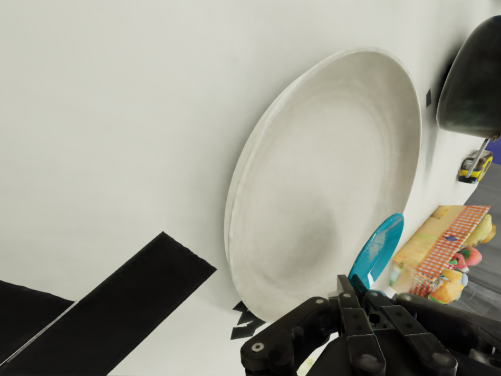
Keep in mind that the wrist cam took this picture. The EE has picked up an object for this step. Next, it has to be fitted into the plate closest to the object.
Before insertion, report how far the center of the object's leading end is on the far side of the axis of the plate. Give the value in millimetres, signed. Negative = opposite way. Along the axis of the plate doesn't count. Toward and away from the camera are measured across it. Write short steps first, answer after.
Leading end at (366, 255), plate at (351, 224)
Gap along the axis ≈ 25.8 mm
Pushed straight in, it lands at (346, 244)
Its miss has a component of 5.4 px further from the camera
Scale that way ≈ 0.47 px/mm
Offset = 5.4 / 0.47 = 11.5 mm
Answer: 11.5

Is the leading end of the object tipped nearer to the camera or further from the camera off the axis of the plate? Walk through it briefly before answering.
If it were straight, the object would be seen about 68° from end-on
It's seen about 73° from end-on
Its rear end leans 73 - 68 = 5° further from the camera, so its leading end points nearer to the camera
Answer: nearer

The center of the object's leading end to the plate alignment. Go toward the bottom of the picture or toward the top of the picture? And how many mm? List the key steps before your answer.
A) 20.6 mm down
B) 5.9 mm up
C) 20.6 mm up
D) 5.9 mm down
Leading end at (366, 255), plate at (351, 224)
Gap along the axis ≈ 25.8 mm
Pushed straight in, it lands at (346, 244)
Its miss has a component of 20.0 px toward the bottom of the picture
Scale that way ≈ 0.97 px/mm
Offset = 20.0 / 0.97 = 20.6 mm
Answer: C

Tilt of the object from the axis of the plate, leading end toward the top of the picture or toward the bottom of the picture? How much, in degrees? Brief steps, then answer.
Leading end at (366, 255)
10 mm back along its center line: (375, 260)
If it were straight, that would be at (375, 260)
The difference has a component of 0.2 px toward the bottom of the picture
At about 1.04 px/mm, that's 0.2 / 1.04 = 0.2 mm
Its rear end leans asin(0.2 / 10) = 1° that way, so its leading end points toward the top of the picture
Answer: up, 1°

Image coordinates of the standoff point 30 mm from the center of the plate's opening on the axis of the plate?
(377, 236)
